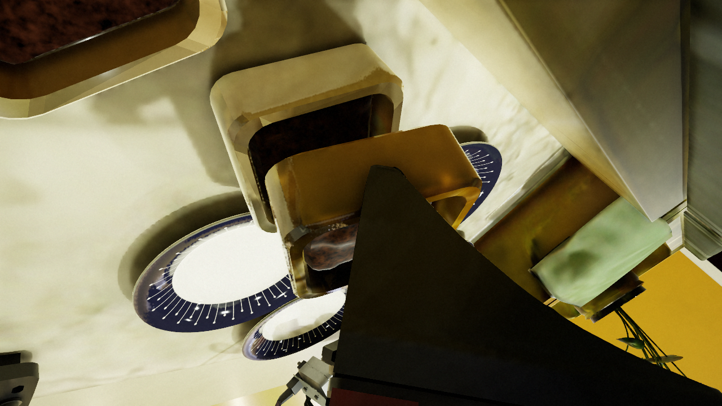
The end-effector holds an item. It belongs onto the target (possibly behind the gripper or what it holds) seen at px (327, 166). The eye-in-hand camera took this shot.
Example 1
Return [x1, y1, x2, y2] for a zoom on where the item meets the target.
[110, 0, 480, 370]
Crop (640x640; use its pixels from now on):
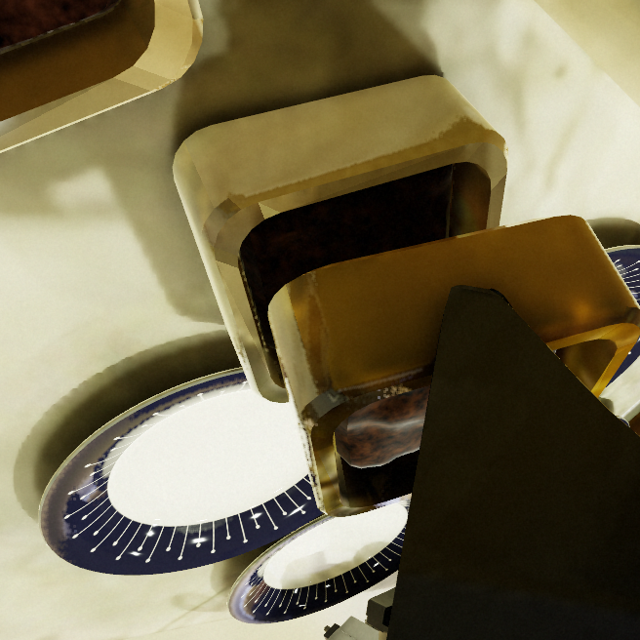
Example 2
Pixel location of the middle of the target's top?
(376, 287)
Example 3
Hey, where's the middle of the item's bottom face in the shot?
(424, 328)
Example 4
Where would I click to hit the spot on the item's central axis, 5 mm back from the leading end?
(429, 341)
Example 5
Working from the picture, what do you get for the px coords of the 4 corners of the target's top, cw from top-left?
(196, 216), (516, 127), (485, 330), (264, 415)
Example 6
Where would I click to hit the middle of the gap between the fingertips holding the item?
(500, 318)
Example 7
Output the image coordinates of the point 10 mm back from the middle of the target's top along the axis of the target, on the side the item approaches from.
(389, 308)
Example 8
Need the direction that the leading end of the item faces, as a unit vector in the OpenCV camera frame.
[-0.34, -0.82, 0.46]
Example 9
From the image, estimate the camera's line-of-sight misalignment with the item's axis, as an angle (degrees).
61°
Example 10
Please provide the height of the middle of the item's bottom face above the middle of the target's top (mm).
16 mm
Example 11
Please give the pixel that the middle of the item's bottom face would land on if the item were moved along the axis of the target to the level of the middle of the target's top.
(402, 294)
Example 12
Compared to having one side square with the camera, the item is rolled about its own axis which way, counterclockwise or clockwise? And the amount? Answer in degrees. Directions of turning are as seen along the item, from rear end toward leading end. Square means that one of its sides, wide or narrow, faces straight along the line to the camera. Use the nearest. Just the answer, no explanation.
clockwise, 16°
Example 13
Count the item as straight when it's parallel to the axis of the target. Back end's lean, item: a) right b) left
b
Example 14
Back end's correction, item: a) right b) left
a
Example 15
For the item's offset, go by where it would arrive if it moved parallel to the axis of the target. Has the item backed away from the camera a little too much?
Yes
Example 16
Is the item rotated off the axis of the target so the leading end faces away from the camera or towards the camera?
towards
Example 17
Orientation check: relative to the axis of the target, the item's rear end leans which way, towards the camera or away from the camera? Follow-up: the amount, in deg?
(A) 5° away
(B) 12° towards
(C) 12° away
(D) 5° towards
A
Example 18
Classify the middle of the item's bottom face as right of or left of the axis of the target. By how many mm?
right, 6 mm
